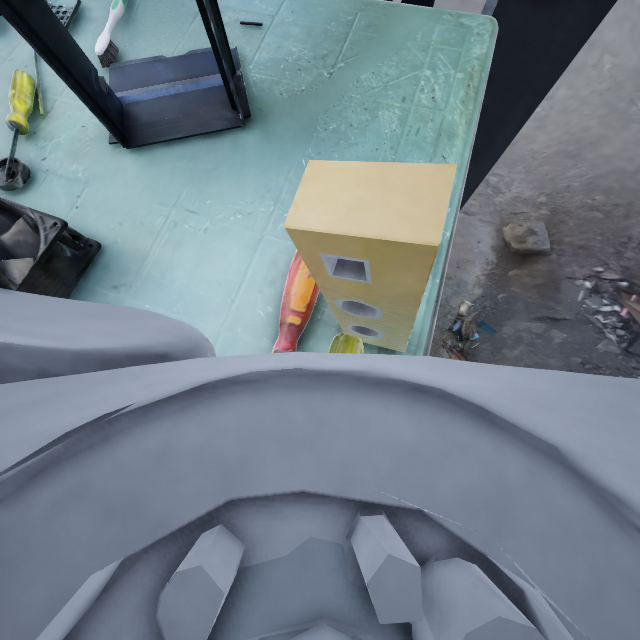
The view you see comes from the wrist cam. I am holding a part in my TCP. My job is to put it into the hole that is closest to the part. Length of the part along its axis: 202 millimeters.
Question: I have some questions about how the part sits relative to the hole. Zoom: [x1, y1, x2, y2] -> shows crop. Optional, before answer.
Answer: [310, 280, 410, 380]
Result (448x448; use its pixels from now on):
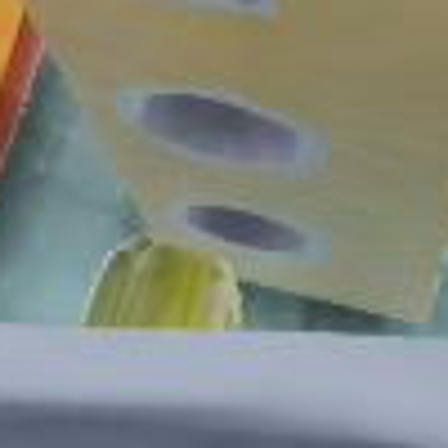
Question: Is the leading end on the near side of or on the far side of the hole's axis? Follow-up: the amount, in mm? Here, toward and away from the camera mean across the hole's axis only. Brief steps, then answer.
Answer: Leading end at (180, 256), hole at (216, 130)
Gap along the axis ≈ 14.4 mm
Pushed straight in, it lands at (209, 153)
Its miss has a component of 23.4 px to the far side
Scale that way ≈ 2.41 px/mm
Offset = 23.4 / 2.41 = 9.7 mm
Answer: 9.7 mm to the far side
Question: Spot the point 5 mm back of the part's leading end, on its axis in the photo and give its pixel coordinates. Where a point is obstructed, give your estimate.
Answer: (169, 293)
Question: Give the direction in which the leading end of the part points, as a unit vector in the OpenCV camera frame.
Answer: [0.31, -0.91, 0.28]
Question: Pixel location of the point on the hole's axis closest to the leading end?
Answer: (185, 240)
